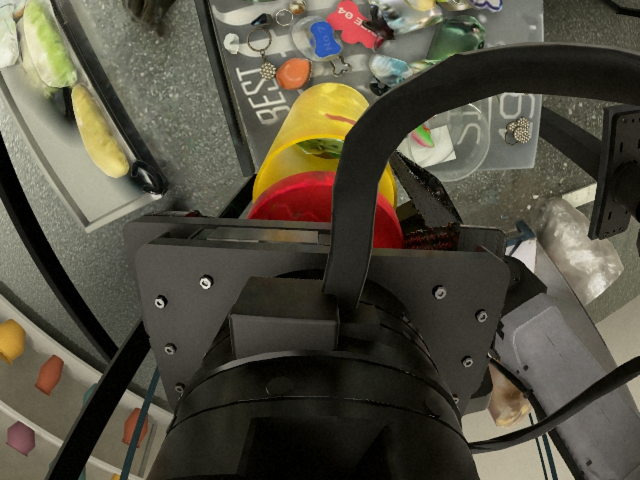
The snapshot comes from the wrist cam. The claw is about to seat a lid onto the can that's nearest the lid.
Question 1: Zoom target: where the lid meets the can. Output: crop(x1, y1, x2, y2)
crop(230, 50, 500, 320)
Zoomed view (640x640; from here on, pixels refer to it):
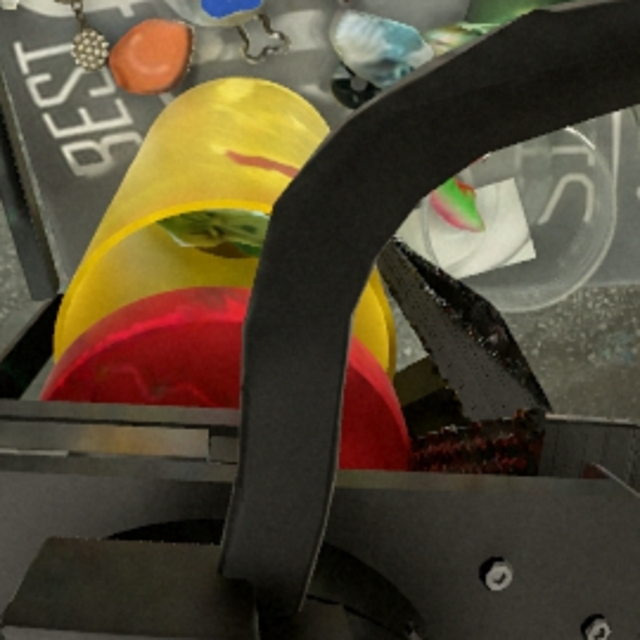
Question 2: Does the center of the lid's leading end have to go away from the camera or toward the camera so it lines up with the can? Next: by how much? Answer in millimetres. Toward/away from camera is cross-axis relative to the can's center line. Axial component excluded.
toward, 16.1 mm
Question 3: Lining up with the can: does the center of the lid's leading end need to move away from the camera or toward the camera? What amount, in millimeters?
toward, 16.1 mm
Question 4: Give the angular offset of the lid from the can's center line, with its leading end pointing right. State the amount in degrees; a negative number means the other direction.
-0.6
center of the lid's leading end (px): (218, 456)
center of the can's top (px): (224, 365)
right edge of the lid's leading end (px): (400, 465)
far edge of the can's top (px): (217, 497)
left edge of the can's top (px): (52, 357)
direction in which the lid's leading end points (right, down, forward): [0.03, -0.60, 0.80]
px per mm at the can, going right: 4.2
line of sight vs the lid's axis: 37.6°
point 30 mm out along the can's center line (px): (220, 440)
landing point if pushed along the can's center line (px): (220, 420)
